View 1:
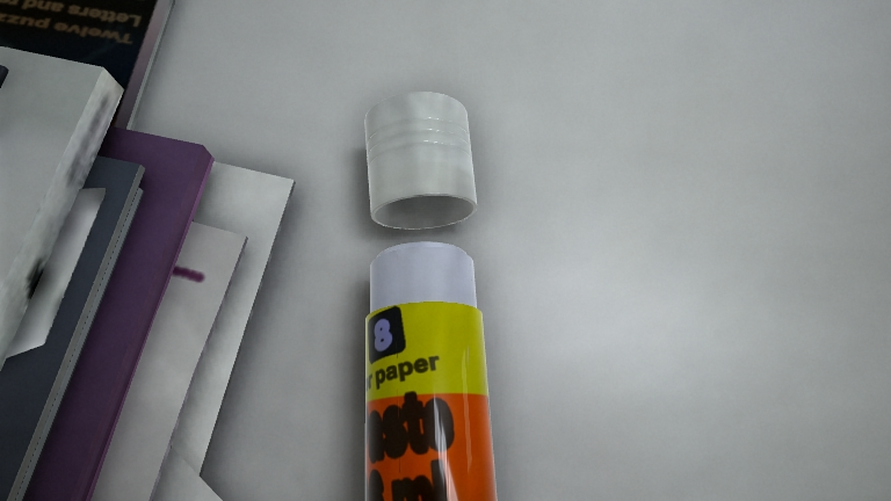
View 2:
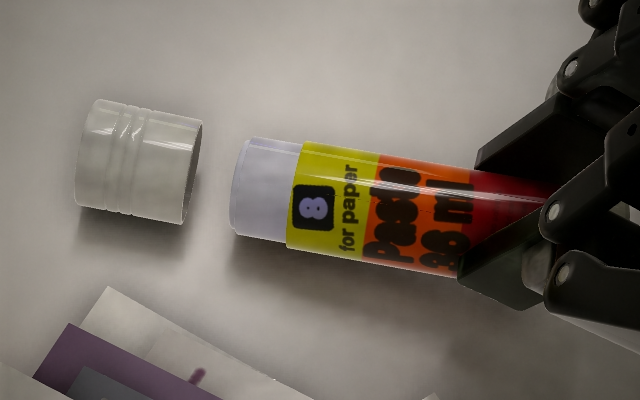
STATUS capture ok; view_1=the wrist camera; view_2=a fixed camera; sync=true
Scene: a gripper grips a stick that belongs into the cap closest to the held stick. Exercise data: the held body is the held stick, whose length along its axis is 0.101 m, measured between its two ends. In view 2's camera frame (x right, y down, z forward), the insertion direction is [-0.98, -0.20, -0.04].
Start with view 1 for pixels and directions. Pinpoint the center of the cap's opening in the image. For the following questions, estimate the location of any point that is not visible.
(424, 213)
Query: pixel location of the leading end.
(421, 258)
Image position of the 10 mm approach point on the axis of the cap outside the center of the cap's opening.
(427, 248)
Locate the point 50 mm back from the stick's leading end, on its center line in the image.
(429, 463)
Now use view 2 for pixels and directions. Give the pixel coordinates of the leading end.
(238, 184)
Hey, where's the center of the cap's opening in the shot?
(192, 172)
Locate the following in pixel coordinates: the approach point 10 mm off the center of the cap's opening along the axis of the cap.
(228, 179)
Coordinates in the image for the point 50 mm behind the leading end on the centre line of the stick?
(422, 216)
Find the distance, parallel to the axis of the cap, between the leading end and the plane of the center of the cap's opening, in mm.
13 mm
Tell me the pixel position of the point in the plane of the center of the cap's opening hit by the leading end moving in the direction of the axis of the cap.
(191, 174)
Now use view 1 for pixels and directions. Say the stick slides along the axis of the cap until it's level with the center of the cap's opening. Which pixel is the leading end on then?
(417, 211)
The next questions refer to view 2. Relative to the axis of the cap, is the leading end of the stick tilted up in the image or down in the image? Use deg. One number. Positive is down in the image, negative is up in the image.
+1
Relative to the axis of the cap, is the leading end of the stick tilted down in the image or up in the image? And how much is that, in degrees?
down, 1°
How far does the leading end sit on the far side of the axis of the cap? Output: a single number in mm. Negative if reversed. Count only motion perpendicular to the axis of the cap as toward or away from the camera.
-3
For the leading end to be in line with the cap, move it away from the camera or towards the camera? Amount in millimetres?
away, 3 mm
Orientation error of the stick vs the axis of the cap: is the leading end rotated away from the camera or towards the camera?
away
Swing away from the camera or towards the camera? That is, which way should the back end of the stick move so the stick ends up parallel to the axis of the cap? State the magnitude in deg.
away, 7°
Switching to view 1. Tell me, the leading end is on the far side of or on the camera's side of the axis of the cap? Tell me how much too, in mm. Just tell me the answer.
camera's side, 2 mm
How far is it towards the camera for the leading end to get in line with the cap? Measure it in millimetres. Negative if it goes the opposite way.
-2
